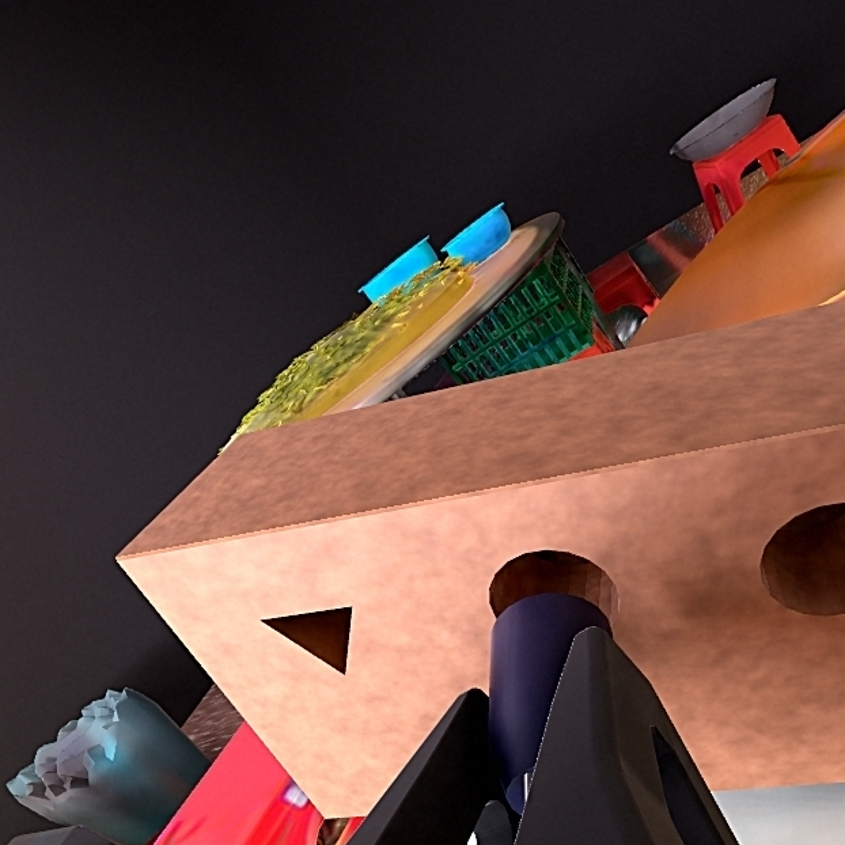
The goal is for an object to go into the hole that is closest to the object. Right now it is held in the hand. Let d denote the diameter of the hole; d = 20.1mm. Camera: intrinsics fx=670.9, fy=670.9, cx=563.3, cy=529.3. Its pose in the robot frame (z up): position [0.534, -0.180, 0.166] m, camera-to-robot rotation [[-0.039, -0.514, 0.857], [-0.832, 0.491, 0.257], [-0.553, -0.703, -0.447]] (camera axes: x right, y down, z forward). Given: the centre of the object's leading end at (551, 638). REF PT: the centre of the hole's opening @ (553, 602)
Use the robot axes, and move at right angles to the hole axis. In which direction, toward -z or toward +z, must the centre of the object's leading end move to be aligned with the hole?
+z
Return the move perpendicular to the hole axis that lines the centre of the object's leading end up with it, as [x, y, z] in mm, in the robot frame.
[-0.3, -1.6, 2.6]
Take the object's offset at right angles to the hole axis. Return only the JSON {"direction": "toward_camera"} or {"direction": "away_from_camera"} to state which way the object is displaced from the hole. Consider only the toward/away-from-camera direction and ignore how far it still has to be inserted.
{"direction": "away_from_camera"}
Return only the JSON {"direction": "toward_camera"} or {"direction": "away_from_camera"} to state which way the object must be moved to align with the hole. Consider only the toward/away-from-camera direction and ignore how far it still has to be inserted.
{"direction": "toward_camera"}
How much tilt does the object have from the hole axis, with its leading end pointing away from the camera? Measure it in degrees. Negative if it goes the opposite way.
1
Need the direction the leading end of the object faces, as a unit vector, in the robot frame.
[1.00, -0.03, 0.08]
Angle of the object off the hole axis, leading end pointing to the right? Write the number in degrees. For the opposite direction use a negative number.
-8
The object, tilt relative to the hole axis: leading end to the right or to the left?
left
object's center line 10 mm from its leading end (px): (554, 690)
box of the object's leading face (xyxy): [490, 593, 611, 679]
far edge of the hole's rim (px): (547, 648)
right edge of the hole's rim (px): (619, 612)
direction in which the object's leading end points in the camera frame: [-0.06, -0.59, 0.81]
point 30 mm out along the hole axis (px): (527, 773)
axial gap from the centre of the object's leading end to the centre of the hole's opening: 4.8 mm
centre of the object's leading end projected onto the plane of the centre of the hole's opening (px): (554, 617)
